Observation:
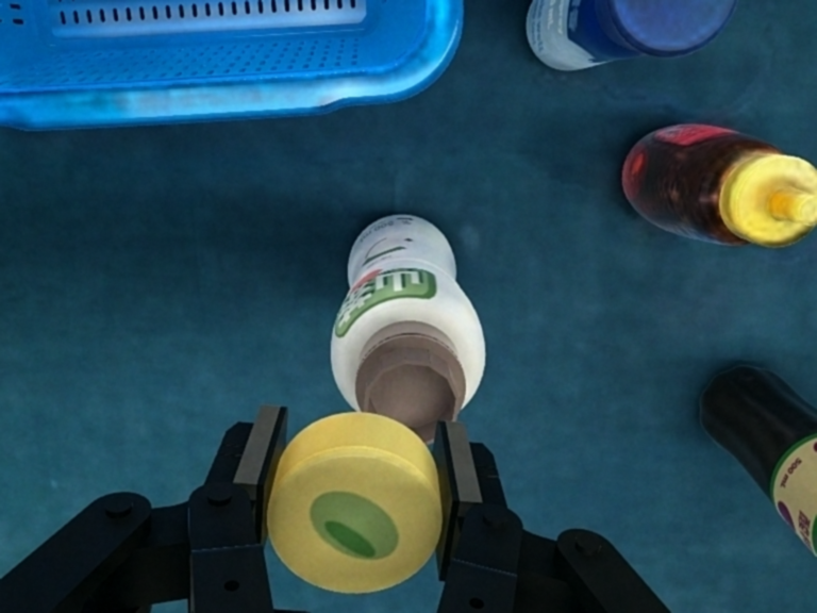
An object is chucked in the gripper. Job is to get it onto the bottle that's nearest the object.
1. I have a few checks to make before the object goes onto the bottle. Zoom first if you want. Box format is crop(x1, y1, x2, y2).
crop(120, 130, 530, 540)
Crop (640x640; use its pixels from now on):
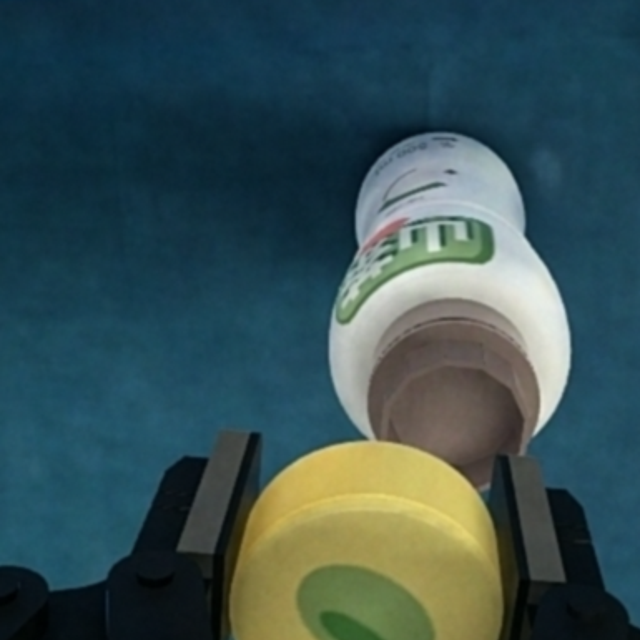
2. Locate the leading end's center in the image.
(370, 548)
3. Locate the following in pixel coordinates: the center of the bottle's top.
(455, 429)
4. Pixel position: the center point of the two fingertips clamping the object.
(373, 508)
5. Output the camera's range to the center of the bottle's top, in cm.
26.7 cm
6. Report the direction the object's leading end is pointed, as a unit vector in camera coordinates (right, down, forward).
[-0.03, -0.36, 0.93]
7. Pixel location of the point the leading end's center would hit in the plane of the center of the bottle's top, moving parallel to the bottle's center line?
(384, 371)
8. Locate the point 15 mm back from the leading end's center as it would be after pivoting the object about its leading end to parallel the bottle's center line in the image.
(366, 599)
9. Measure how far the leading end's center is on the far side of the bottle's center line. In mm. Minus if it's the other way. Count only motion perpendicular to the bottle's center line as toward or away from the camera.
-14.4
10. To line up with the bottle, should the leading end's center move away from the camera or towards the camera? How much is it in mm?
away, 14.4 mm
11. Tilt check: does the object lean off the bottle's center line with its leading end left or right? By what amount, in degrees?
0°
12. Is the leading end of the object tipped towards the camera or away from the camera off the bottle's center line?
towards
